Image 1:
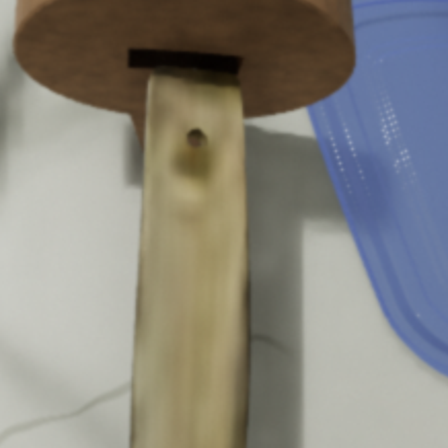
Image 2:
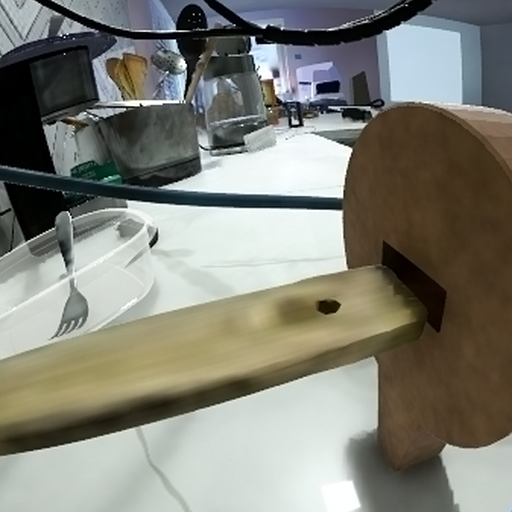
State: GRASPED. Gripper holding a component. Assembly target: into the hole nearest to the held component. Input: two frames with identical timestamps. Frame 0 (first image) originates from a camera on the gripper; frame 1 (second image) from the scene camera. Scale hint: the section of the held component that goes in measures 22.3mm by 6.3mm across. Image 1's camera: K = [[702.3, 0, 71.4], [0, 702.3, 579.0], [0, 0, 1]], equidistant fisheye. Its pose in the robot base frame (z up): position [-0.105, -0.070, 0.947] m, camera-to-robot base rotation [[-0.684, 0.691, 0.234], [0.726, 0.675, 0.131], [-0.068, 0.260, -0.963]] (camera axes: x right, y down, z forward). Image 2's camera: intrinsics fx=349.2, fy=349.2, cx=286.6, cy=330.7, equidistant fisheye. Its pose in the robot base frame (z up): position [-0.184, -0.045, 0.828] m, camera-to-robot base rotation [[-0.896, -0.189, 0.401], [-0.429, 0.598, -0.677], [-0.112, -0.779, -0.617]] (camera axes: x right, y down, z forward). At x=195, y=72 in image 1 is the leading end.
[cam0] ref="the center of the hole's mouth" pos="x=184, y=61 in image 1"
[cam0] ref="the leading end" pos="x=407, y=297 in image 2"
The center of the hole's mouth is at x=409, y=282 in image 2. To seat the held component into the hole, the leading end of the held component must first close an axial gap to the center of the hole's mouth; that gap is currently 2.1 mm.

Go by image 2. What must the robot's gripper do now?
Roll the component 5° anticlockwise, as seen from its back end. Shift the component 0.0032 m toward the top of the picture. Then guide it straight in.
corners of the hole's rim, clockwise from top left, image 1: x=127, y=48, x=244, y=56, x=237, y=75, x=127, y=67
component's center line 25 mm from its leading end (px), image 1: x=191, y=164
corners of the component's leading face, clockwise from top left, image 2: x=388, y=263, x=432, y=314, x=427, y=336, x=386, y=284
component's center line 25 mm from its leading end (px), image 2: x=301, y=322
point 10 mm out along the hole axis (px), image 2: x=371, y=292
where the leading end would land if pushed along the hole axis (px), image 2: x=414, y=295
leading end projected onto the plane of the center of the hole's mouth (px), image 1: x=195, y=65
